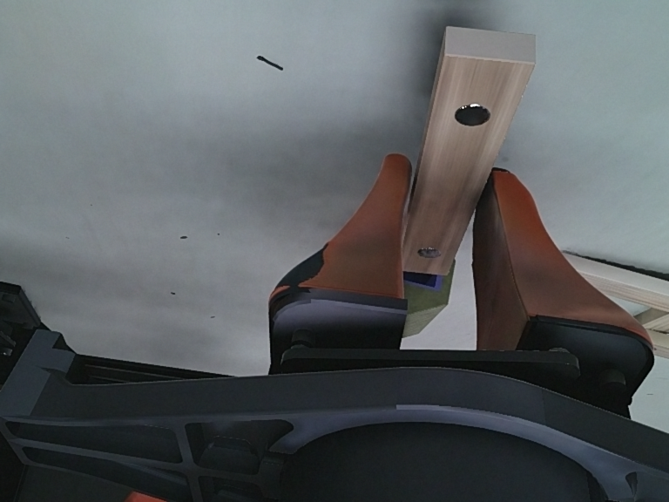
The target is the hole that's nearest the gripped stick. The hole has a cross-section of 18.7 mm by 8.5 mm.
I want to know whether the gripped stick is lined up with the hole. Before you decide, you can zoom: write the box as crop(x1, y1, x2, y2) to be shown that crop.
crop(350, 190, 520, 360)
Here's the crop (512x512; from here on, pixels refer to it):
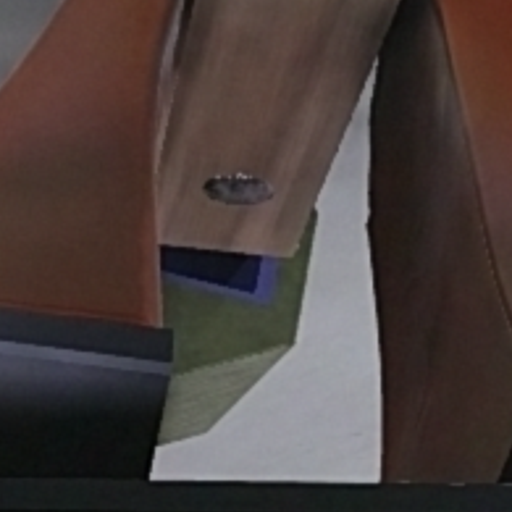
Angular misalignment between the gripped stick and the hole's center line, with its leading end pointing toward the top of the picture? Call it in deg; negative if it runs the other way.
-4
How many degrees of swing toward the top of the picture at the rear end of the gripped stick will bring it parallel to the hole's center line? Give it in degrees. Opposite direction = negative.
-4
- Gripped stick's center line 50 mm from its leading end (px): (282, 13)
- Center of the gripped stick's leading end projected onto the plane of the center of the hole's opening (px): (180, 275)
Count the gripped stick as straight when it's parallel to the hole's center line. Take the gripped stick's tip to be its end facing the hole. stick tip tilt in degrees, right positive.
6
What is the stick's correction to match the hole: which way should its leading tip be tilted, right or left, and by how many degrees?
Left, 6 degrees
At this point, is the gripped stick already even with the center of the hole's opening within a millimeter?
No
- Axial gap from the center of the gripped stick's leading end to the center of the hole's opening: 0.0204 m
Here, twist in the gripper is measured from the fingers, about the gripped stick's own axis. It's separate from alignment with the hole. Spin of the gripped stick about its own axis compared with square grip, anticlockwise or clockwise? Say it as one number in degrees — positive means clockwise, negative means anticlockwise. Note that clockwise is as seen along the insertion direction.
-1
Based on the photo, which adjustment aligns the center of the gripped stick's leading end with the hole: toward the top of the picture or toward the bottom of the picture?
Up
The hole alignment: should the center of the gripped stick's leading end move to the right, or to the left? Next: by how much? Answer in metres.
Right, 0.0013 m
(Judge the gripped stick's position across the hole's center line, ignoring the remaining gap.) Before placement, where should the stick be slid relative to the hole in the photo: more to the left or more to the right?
It should be slid more to the right.
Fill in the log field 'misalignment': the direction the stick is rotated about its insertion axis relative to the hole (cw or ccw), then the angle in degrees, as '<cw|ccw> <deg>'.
ccw 6
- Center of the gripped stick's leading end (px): (218, 222)
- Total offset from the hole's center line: 0.0043 m
